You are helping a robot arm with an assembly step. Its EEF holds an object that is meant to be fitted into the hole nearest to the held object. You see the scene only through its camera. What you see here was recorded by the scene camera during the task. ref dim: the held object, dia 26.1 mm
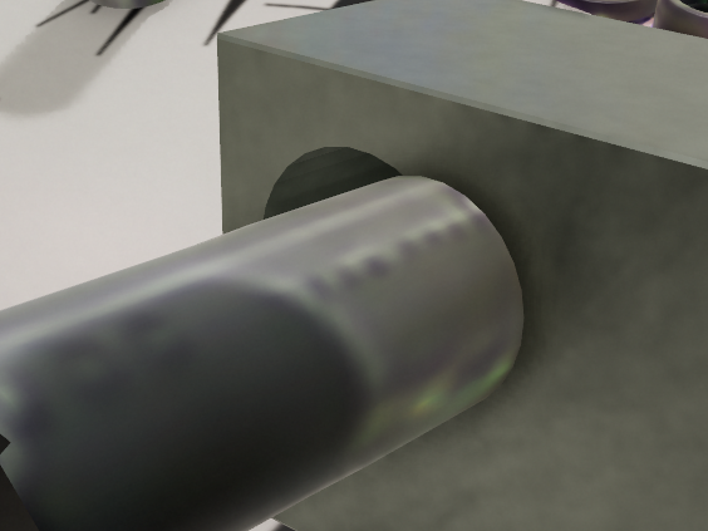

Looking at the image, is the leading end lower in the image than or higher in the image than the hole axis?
lower
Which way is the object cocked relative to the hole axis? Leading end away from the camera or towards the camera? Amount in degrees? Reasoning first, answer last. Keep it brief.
Leading end at [425, 294]
50 mm back along its center line: [53, 460]
If it were straight, that would be at [51, 469]
The difference has a component of 6.1 px towards the camera
At about 6.15 px/mm, that's 6.1 / 6.15 = 1.0 mm
Its rear end leans asin(1.0 / 50) = 1° that way, so its leading end points away from the camera
Answer: away, 1°
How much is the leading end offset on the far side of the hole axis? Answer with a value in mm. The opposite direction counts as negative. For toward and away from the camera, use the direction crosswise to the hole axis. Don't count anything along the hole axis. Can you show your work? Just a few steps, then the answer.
Leading end at [425, 294], hole at [356, 279]
Gap along the axis ≈ 2.6 mm
Pushed straight in, it lands at [440, 287]
Its miss has a component of 73.1 px towards the camera
Scale that way ≈ 6.32 px/mm
Offset = 73.1 / 6.32 = 11.6 mm
Answer: -11.6
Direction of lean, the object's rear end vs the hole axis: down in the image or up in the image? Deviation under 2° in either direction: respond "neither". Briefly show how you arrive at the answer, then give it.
Leading end at [425, 294]
50 mm back along its center line: [53, 460]
If it were straight, that would be at [51, 469]
The difference has a component of 7.8 px up in the image
At about 12.16 px/mm, that's 7.8 / 12.16 = 0.6 mm
Its rear end leans asin(0.6 / 50) = 1° that way, so its leading end points down in the image
Answer: neither
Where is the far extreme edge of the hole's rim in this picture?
[277, 315]
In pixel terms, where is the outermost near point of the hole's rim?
[447, 236]
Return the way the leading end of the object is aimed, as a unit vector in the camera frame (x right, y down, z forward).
[0.61, -0.35, 0.71]
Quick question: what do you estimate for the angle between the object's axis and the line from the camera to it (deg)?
42°
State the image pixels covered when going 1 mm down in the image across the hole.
8.6
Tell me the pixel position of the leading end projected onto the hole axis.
[341, 285]
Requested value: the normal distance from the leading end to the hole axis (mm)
12.5 mm
